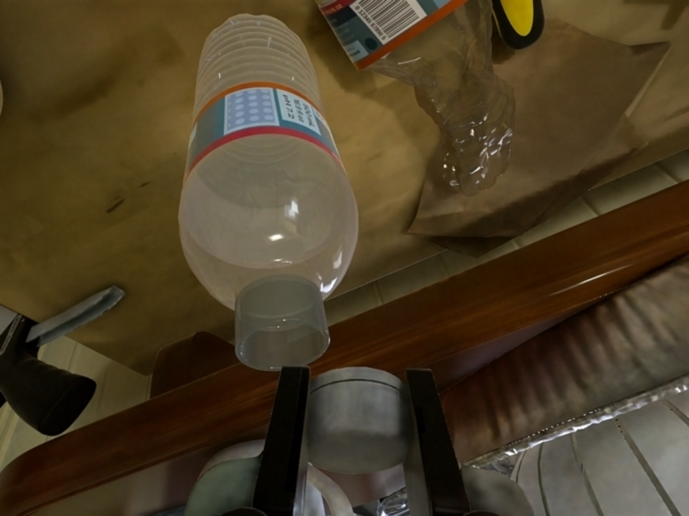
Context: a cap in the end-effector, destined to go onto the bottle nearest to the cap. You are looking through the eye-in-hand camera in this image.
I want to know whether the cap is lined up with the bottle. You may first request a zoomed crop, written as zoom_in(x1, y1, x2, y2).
zoom_in(140, 196, 460, 516)
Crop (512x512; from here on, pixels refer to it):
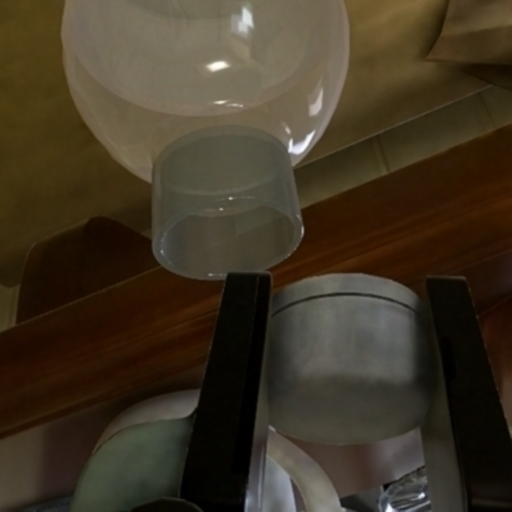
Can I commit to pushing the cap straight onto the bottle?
No. Tilt the cap's back end 10.1° right and 5.1° away from the camera, pivoting on its leading end. Shift the cap 16.9 mm left and 3.0 mm toward the camera. Then guide it straight on.
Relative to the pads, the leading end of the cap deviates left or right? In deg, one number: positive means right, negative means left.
-1.0
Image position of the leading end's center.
(344, 317)
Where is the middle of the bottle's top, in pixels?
(230, 243)
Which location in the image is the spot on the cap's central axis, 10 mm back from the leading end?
(345, 377)
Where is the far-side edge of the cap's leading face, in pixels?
(345, 356)
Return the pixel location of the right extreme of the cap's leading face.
(426, 314)
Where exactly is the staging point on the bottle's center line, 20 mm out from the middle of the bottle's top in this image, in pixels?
(240, 356)
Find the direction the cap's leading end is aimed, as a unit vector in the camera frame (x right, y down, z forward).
[-0.01, -0.67, 0.75]
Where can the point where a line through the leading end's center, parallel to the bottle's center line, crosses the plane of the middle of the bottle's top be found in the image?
(326, 235)
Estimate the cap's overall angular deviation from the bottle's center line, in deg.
11.3
